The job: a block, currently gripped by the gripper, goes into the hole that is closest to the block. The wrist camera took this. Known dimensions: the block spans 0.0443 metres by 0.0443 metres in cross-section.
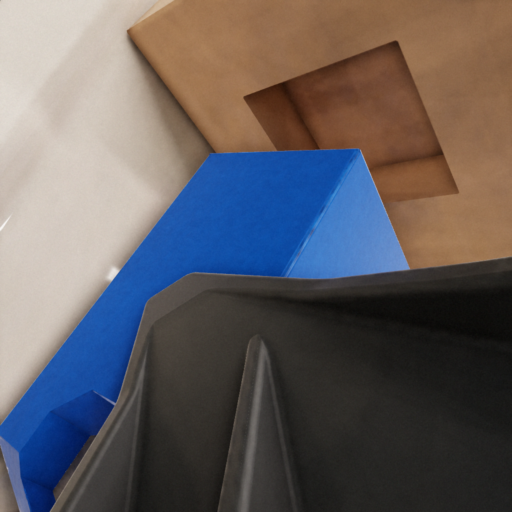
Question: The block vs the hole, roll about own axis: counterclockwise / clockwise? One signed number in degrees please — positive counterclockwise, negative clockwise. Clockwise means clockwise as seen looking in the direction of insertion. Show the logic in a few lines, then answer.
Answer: Across its leading end, its midline runs from x=248, y=211 to x=391, y=222
Matched to the hole, that would run from x=253, y=217 to x=387, y=214
So it's rolled about 6° clockwise
Answer: -6

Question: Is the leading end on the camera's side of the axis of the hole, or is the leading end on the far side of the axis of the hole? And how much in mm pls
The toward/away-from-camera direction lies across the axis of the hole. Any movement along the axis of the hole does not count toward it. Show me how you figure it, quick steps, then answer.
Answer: Leading end at x=311, y=216, hole at x=348, y=144
Gap along the axis ≈ 22.2 mm
Pushed straight in, it lands at x=338, y=160
Its miss has a component of 18.9 px away from the camera
Scale that way ≈ 2.72 px/mm
Offset = 18.9 / 2.72 = 6.9 mm
Answer: Far side, 6.9 mm

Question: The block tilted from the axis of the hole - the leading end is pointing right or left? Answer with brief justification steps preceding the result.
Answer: Leading end at x=311, y=216
10 mm back along its center line: x=294, y=245
If it were straight, that would be at x=297, y=244
The difference has a component of 3.0 px left
At about 4.02 px/mm, that's 3.0 / 4.02 = 0.7 mm
Its back end leans asin(0.7 / 10) = 4° that way, so its leading end points right
Answer: Right

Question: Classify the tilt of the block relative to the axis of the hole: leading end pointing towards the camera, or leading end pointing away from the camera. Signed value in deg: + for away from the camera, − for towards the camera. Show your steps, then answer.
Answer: If it were straight, the block would be seen about 52° from end-on
It's seen about 58° from end-on
Its back end leans 58 - 52 = 6° away from the camera, so its leading end points towards the camera
Answer: -6
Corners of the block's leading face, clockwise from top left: x=209, y=152, x=360, y=147, x=415, y=280, x=281, y=259
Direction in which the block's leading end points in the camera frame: [0.49, -0.77, 0.42]
